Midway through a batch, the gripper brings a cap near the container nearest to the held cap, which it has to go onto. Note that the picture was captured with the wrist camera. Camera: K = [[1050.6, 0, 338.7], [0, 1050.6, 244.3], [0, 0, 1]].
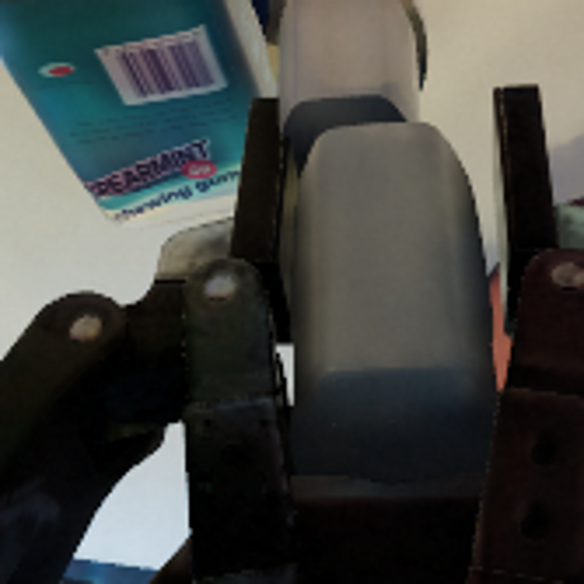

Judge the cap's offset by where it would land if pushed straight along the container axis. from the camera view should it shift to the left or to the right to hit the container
to the left
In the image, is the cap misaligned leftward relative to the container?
No
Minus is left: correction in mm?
-5 mm
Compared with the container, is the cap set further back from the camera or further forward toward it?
Further forward
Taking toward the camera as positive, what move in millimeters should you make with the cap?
-2 mm
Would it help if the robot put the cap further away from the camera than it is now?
Yes
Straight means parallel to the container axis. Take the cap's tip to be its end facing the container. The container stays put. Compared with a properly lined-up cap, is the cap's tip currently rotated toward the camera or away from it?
The tip is rotated 10° away from the camera.
